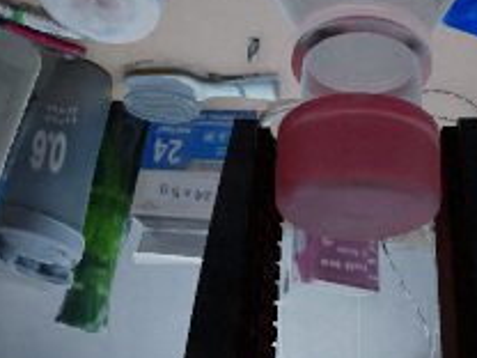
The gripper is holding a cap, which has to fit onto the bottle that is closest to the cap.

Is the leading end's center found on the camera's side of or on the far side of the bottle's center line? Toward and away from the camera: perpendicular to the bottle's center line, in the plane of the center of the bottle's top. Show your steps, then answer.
Leading end at (358, 136), bottle at (360, 126)
Gap along the axis ≈ 5.2 mm
Pushed straight on, it lands at (359, 114)
Its miss has a component of 11.9 px towards the camera
Scale that way ≈ 2.55 px/mm
Offset = 11.9 / 2.55 = 4.7 mm
Answer: Camera's side
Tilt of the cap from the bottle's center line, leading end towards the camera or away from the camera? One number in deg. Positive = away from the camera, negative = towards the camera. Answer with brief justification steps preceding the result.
Leading end at (358, 136)
10 mm back along its center line: (358, 182)
If it were straight, that would be at (357, 182)
The difference has a component of 0.0 px away from the camera
At about 2.25 px/mm, that's 0.0 / 2.25 = 0.0 mm
Its rear end leans asin(0.0 / 10) = 0° that way
Answer: 0
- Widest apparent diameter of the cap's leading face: 162 px
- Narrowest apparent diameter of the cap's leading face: 81 px
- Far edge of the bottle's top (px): (359, 155)
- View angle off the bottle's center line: 59°
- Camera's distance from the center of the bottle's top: 11.4 cm
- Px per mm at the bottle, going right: 4.8
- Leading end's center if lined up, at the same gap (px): (359, 147)
